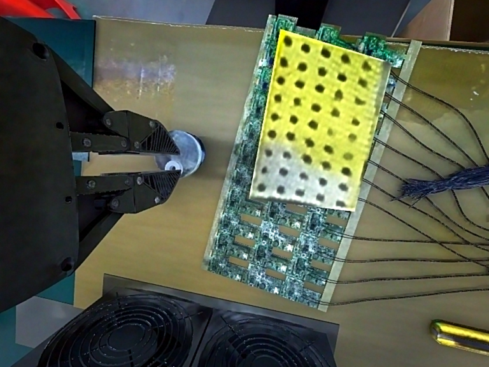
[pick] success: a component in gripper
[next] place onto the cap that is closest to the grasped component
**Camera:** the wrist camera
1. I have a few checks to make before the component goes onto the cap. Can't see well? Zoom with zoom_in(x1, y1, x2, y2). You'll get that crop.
zoom_in(120, 100, 240, 220)
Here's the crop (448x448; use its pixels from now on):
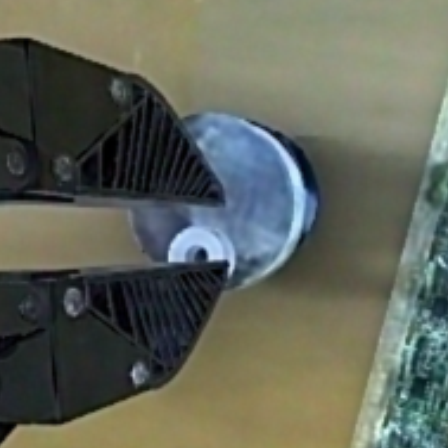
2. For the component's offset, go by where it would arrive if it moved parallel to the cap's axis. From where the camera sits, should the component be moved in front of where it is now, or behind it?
behind
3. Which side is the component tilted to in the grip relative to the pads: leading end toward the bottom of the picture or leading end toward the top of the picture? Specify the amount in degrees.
Hard to tell from this view: probably between 1° up and 28° down. A closer look or another angle would help.
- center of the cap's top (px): (207, 202)
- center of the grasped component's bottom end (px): (205, 258)
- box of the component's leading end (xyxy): [176, 227, 235, 289]
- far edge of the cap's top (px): (125, 199)
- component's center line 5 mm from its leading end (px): (196, 256)
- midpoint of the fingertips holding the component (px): (182, 257)
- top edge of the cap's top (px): (209, 111)
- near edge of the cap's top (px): (293, 206)
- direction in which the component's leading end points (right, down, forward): [0.10, 0.02, 0.99]
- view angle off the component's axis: 25°
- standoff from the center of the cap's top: 5 mm
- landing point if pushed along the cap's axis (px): (214, 258)
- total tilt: 6°
